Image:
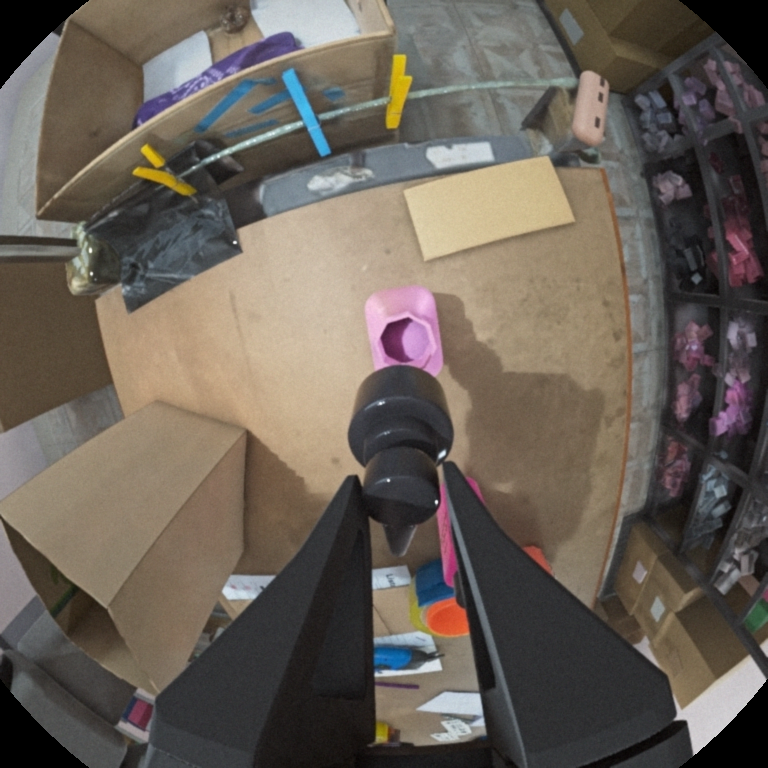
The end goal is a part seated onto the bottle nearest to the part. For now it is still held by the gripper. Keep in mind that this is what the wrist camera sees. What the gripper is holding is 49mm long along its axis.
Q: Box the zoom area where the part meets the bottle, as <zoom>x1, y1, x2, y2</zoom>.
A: <zoom>210, 250, 540, 580</zoom>
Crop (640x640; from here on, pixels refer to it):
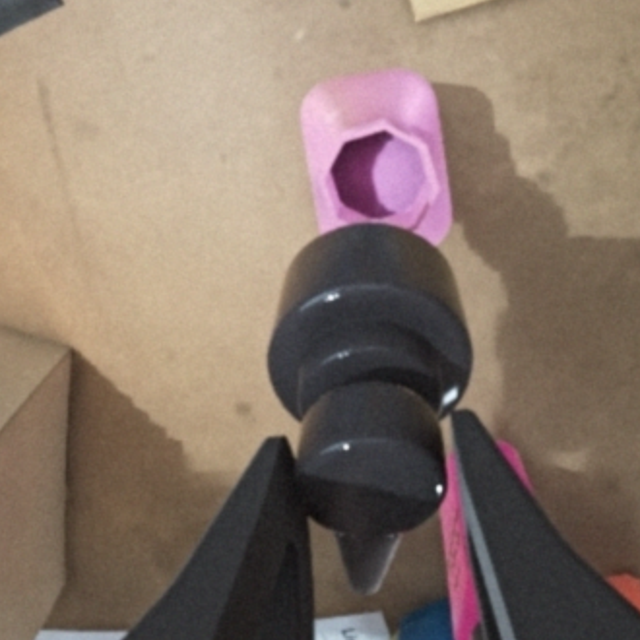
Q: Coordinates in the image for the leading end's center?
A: [369, 304]
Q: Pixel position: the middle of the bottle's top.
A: [379, 183]
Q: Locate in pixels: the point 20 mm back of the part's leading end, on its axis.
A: [370, 366]
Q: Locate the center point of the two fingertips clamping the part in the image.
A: [373, 448]
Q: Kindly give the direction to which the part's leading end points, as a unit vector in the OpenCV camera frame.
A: [0.04, -0.47, 0.88]
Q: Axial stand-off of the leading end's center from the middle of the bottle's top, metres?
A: Hard to tell when looking along the axis: about 0.0320 to 0.0490 m. A side view would help.
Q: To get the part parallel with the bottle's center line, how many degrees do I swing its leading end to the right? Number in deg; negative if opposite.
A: 0
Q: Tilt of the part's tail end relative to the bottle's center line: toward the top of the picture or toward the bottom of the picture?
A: Down
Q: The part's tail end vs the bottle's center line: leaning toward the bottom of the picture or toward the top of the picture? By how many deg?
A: 13° down
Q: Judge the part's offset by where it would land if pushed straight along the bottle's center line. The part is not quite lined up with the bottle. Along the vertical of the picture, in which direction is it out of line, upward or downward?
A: Downward
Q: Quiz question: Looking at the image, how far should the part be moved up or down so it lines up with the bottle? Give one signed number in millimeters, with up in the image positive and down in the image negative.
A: +18.0 mm
